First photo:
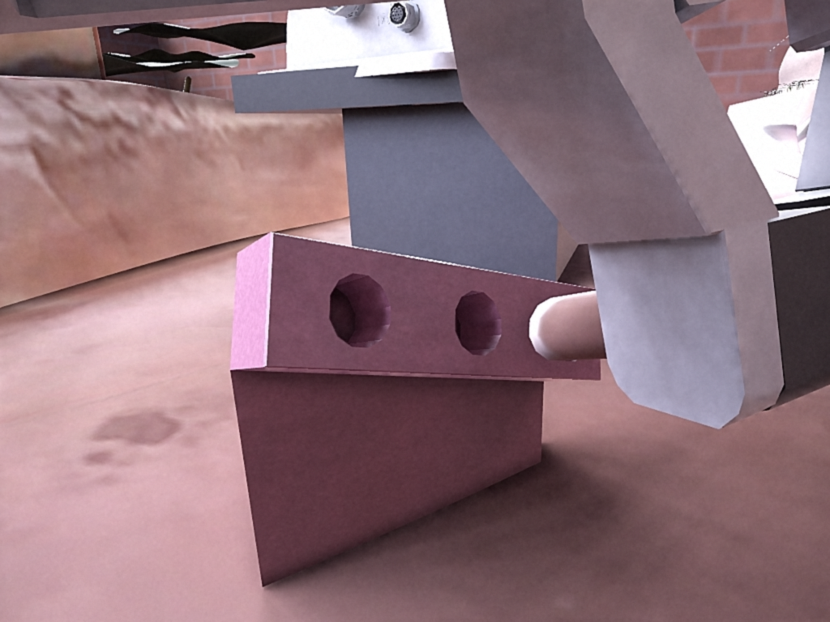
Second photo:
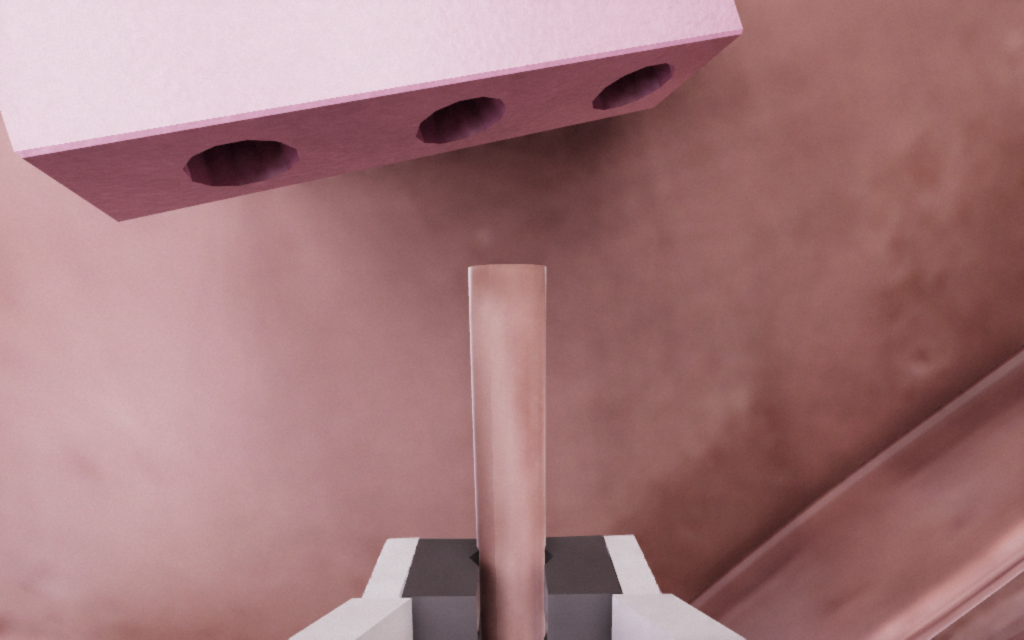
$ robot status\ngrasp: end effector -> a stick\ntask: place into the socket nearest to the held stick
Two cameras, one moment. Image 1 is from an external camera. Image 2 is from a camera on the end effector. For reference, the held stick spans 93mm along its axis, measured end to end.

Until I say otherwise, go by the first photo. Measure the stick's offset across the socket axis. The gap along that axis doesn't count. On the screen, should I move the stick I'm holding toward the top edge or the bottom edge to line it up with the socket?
top
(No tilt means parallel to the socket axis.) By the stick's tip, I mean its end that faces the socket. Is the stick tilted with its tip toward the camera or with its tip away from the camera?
It's tilted 17° with its tip away from the camera.
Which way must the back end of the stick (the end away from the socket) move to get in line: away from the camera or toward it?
Away from the camera
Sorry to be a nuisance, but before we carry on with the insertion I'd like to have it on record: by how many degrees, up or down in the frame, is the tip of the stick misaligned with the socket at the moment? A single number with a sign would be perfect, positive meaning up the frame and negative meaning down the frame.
+3°
